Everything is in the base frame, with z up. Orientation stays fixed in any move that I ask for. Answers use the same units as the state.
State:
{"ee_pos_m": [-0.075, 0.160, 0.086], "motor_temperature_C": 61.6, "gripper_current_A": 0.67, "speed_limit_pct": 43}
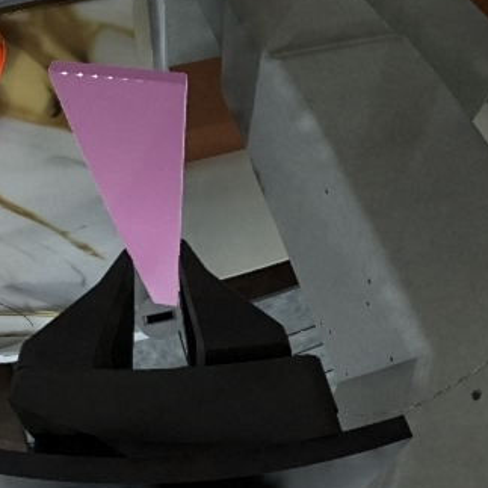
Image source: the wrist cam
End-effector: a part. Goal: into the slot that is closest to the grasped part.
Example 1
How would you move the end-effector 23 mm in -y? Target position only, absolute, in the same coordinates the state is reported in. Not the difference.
[-0.075, 0.137, 0.086]
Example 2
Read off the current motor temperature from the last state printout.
61.6 C
